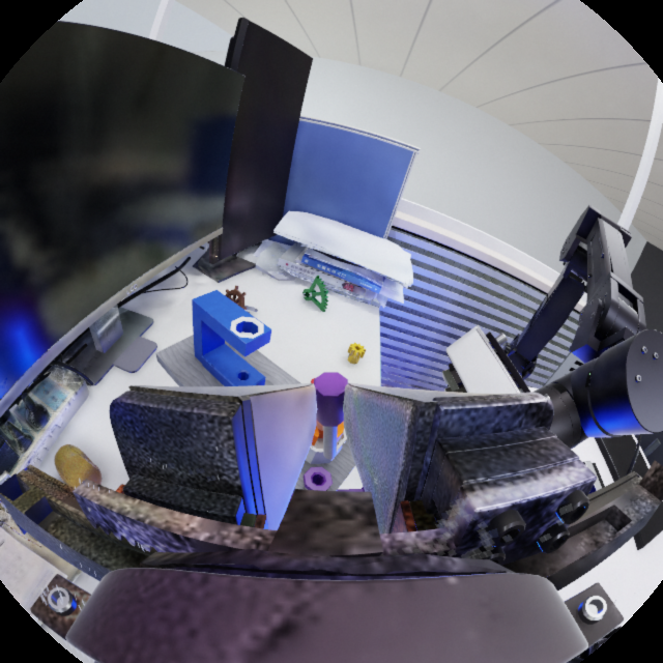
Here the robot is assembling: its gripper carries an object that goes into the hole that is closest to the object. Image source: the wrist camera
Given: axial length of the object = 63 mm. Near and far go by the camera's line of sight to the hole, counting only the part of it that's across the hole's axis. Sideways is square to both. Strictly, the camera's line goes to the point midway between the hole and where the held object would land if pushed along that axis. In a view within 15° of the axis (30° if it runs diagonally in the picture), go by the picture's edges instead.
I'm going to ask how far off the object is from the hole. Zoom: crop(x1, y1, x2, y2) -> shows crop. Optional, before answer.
crop(280, 390, 390, 500)
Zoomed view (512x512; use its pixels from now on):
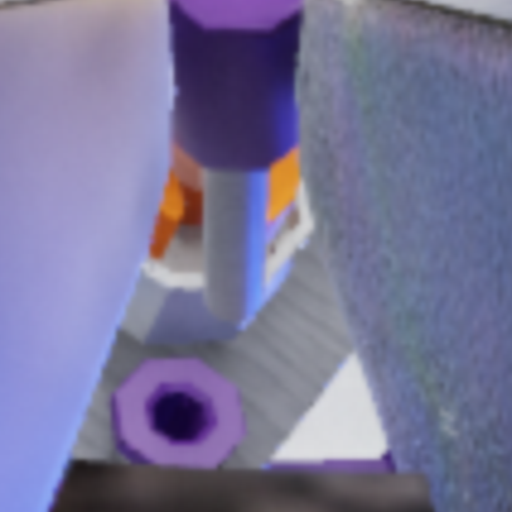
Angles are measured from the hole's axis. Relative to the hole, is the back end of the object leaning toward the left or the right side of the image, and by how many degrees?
Toward the left side, 12 degrees
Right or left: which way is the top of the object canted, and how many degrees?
Left, 12 degrees
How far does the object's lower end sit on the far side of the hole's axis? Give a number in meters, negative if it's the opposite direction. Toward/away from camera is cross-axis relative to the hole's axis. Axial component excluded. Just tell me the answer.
+0.0014
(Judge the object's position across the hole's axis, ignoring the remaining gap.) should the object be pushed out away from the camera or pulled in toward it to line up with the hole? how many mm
pulled in toward the camera, 1.4 mm
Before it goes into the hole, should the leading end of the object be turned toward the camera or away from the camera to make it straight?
toward
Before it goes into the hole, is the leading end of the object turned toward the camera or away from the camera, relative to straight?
away
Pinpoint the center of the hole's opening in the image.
(181, 413)
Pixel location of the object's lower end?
(233, 309)
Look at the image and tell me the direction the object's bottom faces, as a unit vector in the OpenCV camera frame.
[-0.01, 0.80, 0.61]
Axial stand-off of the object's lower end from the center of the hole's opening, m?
0.0300 m
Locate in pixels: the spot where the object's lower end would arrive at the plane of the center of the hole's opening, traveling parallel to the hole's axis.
(179, 402)
